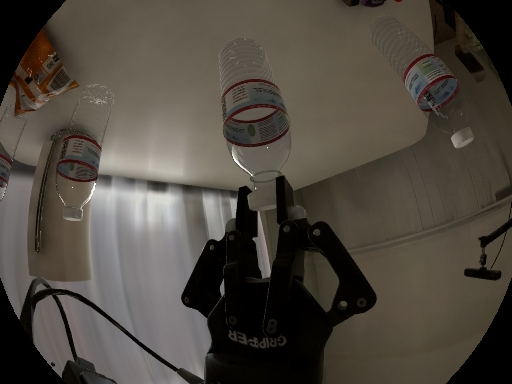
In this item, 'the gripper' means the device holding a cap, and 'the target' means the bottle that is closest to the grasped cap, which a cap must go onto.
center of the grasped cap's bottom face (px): (264, 193)
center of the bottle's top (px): (268, 188)
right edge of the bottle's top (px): (281, 186)
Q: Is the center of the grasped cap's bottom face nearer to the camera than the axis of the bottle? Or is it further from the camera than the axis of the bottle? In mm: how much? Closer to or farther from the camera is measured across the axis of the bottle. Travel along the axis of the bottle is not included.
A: Can't tell exactly from this view: somewhere between 11.0 mm nearer and 2.0 mm further. I'd look again from closer, or from another side.
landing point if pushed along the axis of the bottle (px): (263, 187)
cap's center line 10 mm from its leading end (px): (266, 205)
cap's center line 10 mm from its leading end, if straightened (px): (266, 205)
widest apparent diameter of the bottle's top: 27 px
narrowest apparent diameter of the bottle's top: 7 px
